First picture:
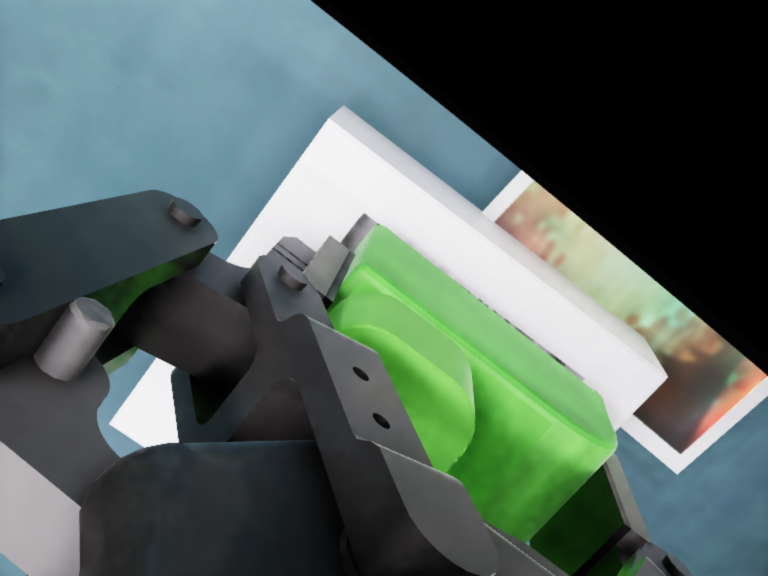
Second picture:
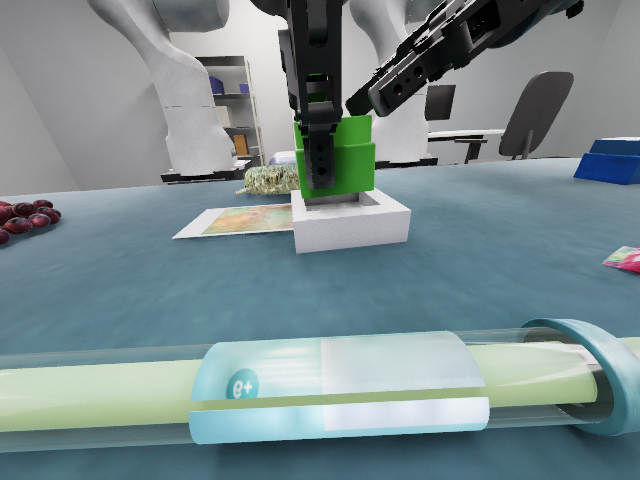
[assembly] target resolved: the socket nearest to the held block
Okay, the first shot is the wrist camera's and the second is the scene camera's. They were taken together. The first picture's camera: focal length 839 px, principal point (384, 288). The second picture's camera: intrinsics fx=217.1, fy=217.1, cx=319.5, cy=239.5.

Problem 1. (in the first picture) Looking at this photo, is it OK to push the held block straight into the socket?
No. Swing the held block's back end 2.7° away from the camera, pivoting on its leading end. Move the held block 3.0 mm left and 3.0 mm away from the camera. Then slide it straight in.
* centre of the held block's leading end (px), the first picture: (403, 411)
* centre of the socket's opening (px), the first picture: (391, 398)
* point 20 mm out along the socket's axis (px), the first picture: (386, 437)
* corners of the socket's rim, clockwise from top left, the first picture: (363, 212), (586, 379), (416, 560), (207, 416)
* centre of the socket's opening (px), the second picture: (336, 198)
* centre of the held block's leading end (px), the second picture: (332, 185)
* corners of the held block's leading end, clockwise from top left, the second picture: (298, 181), (355, 175), (374, 190), (301, 199)
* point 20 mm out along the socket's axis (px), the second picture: (336, 177)
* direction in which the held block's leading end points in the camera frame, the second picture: [0.08, 0.87, 0.48]
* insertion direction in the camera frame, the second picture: [0.05, 0.89, 0.45]
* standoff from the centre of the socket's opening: 12.4 mm
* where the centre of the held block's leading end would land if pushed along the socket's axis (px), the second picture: (332, 198)
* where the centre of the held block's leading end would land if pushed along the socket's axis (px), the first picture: (405, 388)
